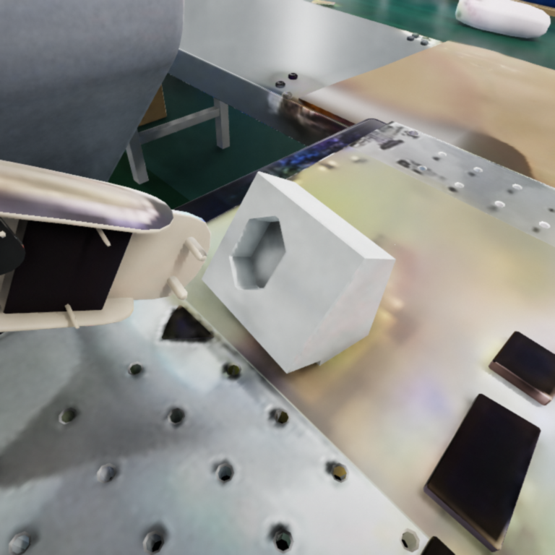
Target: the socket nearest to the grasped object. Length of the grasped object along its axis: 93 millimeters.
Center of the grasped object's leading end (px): (203, 260)
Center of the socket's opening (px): (255, 254)
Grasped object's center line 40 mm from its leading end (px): (58, 250)
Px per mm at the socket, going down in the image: 3.0
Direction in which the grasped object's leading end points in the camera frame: [0.66, 0.02, 0.75]
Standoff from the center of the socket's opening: 20.4 mm
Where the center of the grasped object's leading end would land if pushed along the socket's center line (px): (247, 260)
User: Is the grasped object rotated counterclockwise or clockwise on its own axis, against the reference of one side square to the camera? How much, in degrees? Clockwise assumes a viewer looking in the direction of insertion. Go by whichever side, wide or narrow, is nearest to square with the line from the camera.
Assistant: Clockwise, 34°
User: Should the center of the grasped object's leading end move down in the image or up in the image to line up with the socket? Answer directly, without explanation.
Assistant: Up
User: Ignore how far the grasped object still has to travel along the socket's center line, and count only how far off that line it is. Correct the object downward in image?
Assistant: No
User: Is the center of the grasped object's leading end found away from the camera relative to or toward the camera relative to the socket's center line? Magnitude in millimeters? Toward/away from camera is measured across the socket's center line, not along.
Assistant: Away, 3.4 mm
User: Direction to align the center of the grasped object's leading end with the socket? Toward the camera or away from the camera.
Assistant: Toward
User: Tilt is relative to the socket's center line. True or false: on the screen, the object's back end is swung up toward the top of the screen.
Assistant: True
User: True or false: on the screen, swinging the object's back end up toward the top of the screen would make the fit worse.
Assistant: True
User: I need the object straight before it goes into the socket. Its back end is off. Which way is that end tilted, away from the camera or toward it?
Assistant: Away from the camera.
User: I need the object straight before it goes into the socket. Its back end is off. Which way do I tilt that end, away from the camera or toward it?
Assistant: Toward the camera.
